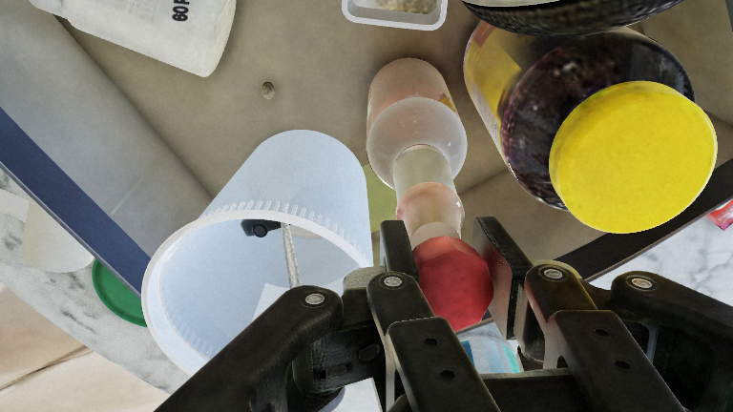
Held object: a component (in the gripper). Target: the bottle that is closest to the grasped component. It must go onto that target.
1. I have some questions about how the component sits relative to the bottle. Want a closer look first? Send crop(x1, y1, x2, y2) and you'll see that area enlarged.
crop(400, 180, 580, 360)
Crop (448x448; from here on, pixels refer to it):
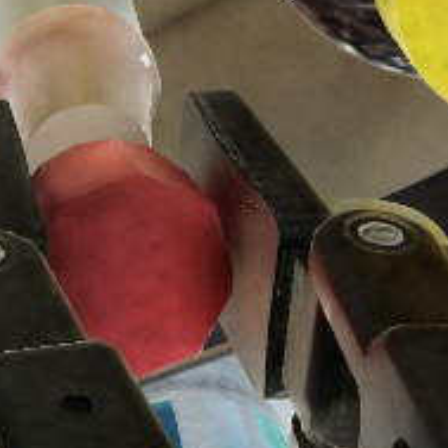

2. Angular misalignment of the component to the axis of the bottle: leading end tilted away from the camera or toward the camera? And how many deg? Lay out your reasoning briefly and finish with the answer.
Leading end at [104, 234]
10 mm back along its center line: [121, 266]
If it were straight, that would be at [113, 285]
The difference has a component of 15.8 px toward the camera
At about 6.87 px/mm, that's 15.8 / 6.87 = 2.3 mm
Its rear end leans asin(2.3 / 10) = 13° that way, so its leading end points away from the camera
Answer: away, 13°

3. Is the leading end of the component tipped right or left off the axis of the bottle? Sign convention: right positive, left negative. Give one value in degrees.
-8

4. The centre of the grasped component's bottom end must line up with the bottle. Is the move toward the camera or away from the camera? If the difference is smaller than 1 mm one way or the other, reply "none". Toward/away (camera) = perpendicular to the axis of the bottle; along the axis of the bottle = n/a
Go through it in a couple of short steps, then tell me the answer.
Leading end at [104, 234], bottle at [87, 158]
Gap along the axis ≈ 25.2 mm
Pushed straight on, it lands at [84, 126]
Its miss has a component of 32.0 px toward the camera
Scale that way ≈ 6.01 px/mm
Offset = 32.0 / 6.01 = 5.3 mm
Answer: away

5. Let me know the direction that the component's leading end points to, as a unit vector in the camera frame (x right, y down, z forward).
[-0.07, -0.24, 0.97]

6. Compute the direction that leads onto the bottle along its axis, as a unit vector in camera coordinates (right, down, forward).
[0.01, -0.48, 0.88]

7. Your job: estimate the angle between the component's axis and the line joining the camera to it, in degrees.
24°
